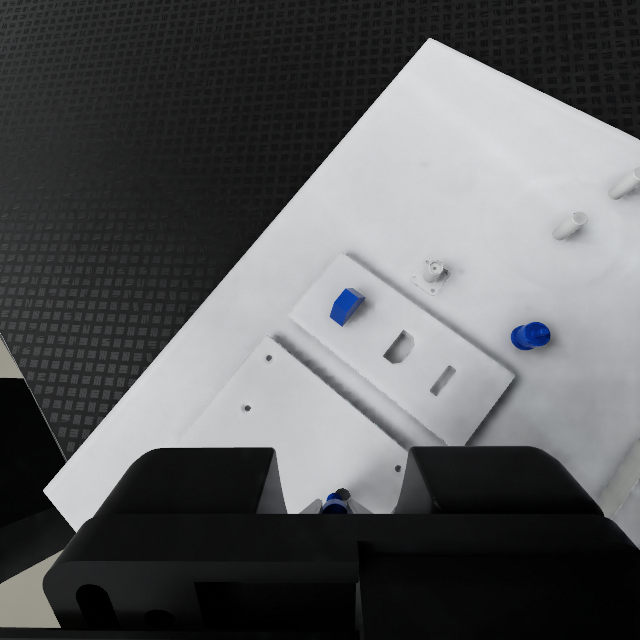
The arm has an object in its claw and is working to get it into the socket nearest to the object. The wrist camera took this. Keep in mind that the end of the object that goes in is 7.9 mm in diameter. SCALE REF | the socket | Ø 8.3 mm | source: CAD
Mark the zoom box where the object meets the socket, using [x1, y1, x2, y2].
[280, 450, 380, 550]
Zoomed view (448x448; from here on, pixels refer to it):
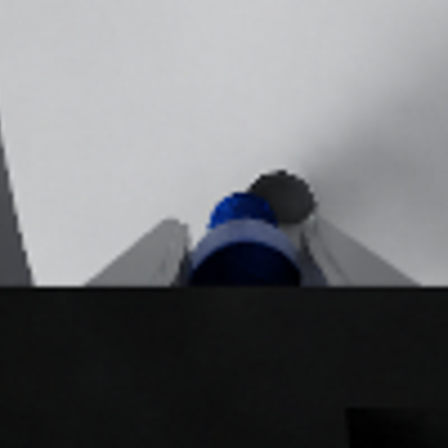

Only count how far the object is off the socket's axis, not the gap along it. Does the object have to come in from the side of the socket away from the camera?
Yes

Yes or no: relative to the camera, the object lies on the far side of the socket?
Yes

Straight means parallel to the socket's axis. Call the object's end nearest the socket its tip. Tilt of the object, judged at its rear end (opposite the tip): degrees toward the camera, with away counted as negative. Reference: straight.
4.1°

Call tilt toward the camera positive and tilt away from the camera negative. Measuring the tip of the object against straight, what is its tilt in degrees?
-4.1°

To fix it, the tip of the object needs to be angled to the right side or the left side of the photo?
It needs to be angled to the right side.

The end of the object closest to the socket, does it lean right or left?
It leans left.

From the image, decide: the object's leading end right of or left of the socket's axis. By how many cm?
0.4 cm left

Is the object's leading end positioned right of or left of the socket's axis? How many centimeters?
0.4 cm left

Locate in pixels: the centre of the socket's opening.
[280, 212]

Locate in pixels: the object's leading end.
[242, 229]

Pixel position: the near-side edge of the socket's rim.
[288, 173]

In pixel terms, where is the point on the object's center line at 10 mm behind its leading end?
[244, 256]

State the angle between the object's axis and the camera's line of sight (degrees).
14.4

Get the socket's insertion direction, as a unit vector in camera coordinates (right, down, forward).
[0.13, 0.20, 0.97]

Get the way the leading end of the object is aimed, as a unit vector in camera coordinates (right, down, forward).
[0.03, 0.25, 0.97]

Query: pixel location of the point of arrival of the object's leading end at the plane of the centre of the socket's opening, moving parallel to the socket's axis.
[246, 214]
